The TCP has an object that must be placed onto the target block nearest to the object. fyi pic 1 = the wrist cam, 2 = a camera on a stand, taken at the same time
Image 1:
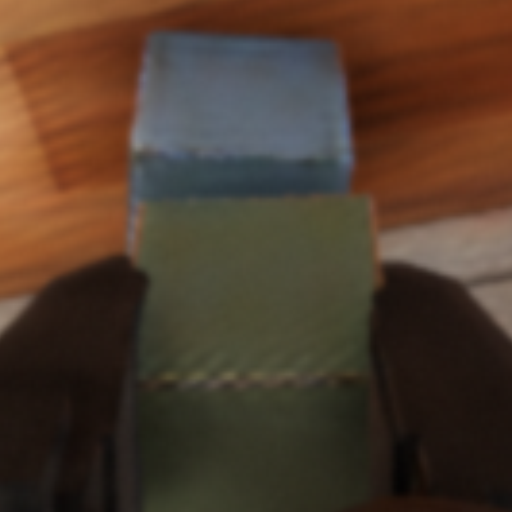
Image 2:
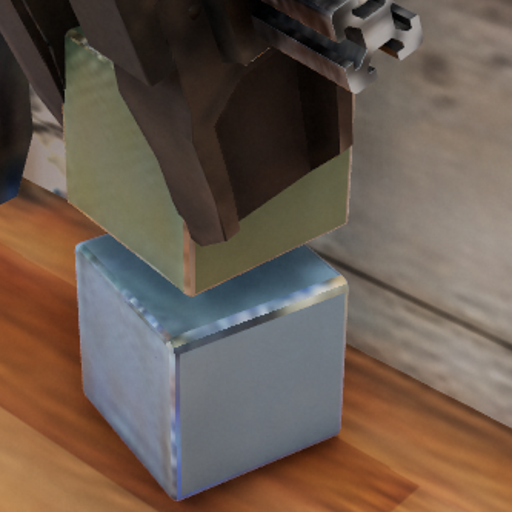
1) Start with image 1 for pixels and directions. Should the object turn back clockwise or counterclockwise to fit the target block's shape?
clockwise
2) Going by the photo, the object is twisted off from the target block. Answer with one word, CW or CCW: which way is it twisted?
CCW
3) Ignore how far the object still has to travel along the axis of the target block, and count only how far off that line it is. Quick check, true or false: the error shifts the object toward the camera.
False
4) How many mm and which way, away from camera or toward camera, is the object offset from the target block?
2.1 mm away from the camera.
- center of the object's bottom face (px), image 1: x=260, y=283
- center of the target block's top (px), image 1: x=235, y=243
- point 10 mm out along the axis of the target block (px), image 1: x=233, y=297
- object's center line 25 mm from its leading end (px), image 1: x=258, y=443
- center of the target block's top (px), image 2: x=208, y=259
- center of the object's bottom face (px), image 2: x=206, y=213
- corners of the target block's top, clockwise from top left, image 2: x=71, y=240, x=240, y=184, x=352, y=279, x=171, y=347
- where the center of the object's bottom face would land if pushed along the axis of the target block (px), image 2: x=206, y=243
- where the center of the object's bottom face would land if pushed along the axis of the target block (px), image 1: x=260, y=255
